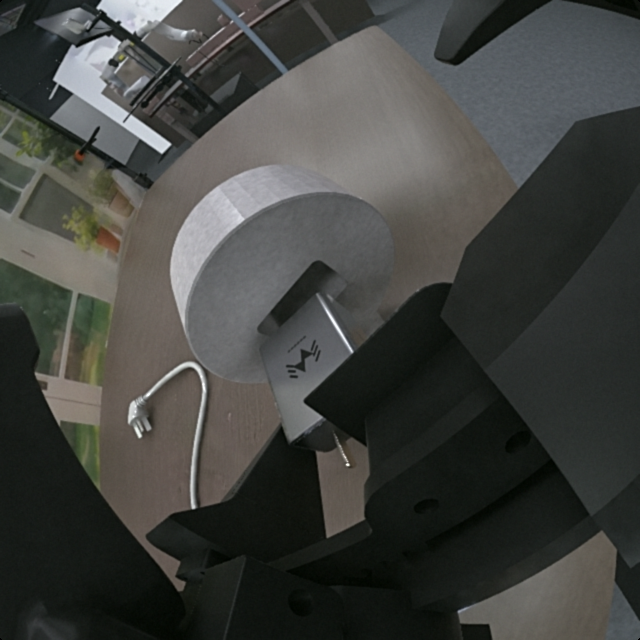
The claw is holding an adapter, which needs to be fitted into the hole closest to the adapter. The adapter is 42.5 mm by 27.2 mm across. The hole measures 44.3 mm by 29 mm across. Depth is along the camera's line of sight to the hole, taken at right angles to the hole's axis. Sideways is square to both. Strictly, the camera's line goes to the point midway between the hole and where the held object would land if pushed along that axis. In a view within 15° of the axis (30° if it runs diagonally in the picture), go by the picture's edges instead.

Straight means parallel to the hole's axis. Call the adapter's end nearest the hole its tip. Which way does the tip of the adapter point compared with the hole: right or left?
Right
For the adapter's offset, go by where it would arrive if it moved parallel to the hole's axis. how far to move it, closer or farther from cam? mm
closer, 6.6 mm
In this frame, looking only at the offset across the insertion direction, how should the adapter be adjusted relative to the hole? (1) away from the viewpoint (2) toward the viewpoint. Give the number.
2
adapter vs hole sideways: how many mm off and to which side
6.7 mm, left
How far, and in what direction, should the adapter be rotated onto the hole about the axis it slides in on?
3 degrees counterclockwise
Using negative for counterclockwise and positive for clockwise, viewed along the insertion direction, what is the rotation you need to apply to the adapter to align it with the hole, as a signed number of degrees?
-3°
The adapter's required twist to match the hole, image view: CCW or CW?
CCW
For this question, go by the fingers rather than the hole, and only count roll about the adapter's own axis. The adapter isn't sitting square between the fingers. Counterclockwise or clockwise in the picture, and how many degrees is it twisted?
Clockwise, 6°
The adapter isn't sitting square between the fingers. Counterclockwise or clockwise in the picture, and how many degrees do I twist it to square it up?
Counterclockwise, 6°
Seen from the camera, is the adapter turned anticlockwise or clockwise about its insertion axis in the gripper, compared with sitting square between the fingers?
Clockwise
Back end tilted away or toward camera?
toward
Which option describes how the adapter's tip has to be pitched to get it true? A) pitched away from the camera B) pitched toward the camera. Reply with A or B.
B
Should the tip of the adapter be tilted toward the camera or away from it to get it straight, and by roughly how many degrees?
Toward the camera, 9°
